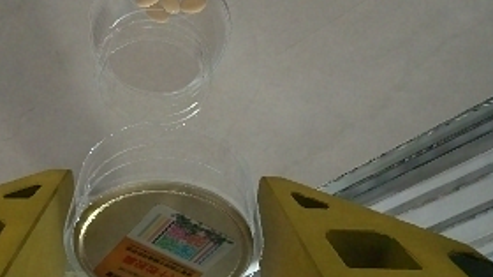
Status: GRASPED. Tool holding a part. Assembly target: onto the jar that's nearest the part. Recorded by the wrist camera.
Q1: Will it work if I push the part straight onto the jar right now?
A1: No. Move the part 0.0062 m left and 0.0052 m towards the camera. Then push it straight on.
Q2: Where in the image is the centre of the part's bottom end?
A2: (166, 190)
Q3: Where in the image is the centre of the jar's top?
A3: (151, 86)
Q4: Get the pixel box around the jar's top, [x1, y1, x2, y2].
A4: [92, 34, 210, 132]
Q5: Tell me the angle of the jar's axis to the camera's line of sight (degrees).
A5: 36
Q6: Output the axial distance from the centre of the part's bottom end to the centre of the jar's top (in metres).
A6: 0.0314
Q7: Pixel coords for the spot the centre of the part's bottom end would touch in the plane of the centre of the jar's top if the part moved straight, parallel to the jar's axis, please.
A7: (171, 103)
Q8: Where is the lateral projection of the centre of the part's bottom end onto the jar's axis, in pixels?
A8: (140, 171)
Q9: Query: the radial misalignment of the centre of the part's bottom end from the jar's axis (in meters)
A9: 0.0081
